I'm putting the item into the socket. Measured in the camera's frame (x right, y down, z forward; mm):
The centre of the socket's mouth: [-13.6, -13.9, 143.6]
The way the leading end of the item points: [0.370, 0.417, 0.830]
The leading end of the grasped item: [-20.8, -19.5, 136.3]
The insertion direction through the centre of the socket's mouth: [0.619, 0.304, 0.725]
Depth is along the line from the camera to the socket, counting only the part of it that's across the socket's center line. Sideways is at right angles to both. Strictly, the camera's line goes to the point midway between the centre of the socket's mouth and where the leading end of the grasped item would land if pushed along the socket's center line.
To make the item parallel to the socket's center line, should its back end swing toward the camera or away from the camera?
Away
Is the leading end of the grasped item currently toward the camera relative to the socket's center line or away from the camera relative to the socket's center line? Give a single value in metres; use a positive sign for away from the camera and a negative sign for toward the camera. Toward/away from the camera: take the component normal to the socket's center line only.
0.0015
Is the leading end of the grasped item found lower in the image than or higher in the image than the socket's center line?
Higher
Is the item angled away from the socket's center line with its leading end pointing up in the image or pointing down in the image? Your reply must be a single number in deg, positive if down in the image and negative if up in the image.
12.9
